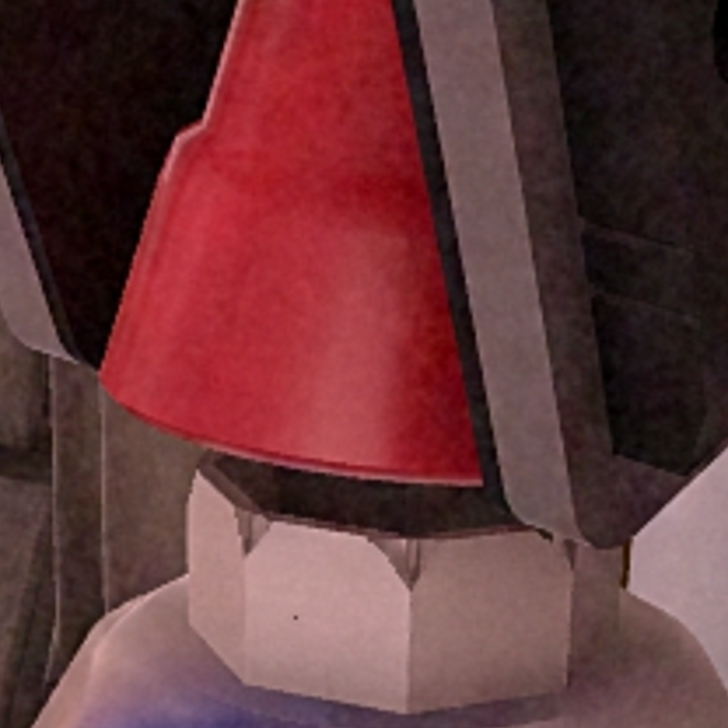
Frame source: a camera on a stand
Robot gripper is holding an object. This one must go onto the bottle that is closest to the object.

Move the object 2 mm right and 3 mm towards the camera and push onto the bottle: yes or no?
No. That move goes the wrong way. Tilt the object's top 4° left and 4° towards the camera, pivoting on its bottom. Shift the object 2 mm right and 3 mm away from the camera. Then slide it straight on.
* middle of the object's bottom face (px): (377, 413)
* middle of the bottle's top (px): (409, 466)
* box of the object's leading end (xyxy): [99, 350, 645, 490]
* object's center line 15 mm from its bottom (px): (401, 180)
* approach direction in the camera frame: [-0.07, 0.92, 0.38]
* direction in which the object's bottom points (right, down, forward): [-0.13, 0.94, 0.30]
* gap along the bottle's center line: 5 mm
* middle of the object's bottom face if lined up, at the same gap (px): (411, 401)
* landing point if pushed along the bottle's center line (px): (375, 480)
